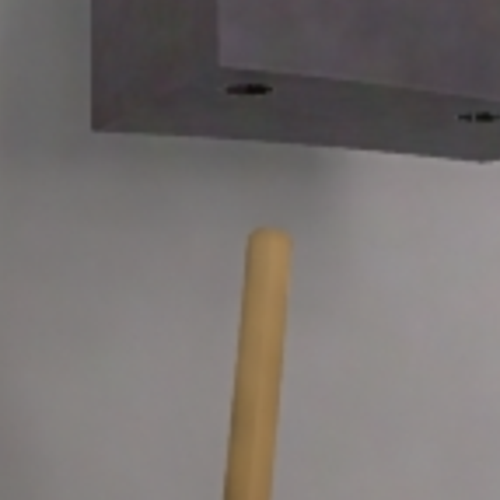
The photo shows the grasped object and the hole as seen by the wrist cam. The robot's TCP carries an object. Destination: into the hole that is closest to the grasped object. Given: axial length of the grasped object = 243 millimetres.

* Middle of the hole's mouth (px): (247, 90)
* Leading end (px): (270, 229)
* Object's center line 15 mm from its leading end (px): (258, 367)
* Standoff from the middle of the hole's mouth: 1.68 cm
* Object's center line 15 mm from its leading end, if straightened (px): (271, 368)
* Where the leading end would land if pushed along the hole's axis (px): (268, 76)
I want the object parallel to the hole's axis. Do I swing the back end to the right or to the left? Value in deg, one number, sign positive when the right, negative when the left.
5
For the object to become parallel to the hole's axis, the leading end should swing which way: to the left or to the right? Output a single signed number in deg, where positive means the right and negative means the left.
-5
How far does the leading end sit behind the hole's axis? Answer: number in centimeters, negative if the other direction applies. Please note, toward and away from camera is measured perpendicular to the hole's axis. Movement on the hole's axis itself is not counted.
-0.70
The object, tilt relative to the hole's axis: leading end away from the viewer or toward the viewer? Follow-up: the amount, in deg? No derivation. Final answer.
3° toward
